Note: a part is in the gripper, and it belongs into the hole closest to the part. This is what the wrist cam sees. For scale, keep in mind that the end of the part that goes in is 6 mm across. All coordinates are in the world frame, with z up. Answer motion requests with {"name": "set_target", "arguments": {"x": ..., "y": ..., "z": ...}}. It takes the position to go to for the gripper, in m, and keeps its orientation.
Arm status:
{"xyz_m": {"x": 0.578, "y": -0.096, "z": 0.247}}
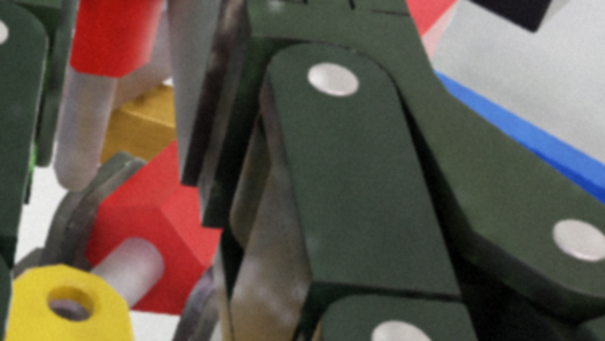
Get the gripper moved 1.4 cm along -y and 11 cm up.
{"name": "set_target", "arguments": {"x": 0.578, "y": -0.110, "z": 0.357}}
